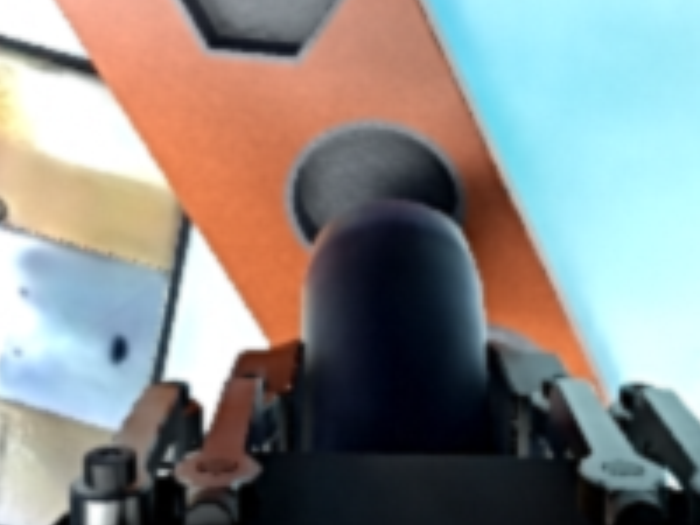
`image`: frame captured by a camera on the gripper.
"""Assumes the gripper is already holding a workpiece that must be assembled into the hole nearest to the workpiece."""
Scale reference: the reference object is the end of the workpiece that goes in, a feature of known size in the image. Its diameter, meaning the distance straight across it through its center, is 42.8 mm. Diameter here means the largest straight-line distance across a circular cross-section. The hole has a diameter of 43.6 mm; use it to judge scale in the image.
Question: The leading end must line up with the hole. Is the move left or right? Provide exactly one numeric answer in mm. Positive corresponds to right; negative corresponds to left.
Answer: -6.5
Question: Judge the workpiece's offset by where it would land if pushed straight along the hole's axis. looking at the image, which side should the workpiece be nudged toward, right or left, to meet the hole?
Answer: left
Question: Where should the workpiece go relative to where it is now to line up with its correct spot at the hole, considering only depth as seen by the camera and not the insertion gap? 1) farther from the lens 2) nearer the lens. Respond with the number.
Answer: 2
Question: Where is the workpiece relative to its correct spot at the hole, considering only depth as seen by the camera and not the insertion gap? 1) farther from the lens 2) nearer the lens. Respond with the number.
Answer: 1
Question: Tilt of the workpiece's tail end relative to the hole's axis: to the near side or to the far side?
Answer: far side
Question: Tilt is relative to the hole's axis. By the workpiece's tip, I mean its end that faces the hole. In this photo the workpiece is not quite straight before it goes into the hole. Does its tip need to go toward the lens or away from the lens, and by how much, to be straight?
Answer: Away from the lens, 9°
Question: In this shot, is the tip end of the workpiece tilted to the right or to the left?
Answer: It's tilted to the left.
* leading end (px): (389, 258)
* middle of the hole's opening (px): (374, 204)
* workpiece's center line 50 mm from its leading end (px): (396, 411)
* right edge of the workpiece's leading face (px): (467, 266)
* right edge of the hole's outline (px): (456, 219)
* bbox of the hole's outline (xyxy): [292, 128, 457, 274]
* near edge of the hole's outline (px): (388, 129)
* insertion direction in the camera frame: [0.12, -0.47, 0.88]
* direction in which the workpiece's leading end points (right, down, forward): [0.00, -0.61, 0.79]
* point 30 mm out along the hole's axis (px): (362, 264)
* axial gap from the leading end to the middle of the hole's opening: 11.3 mm
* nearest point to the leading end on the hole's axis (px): (370, 225)
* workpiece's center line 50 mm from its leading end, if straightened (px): (369, 380)
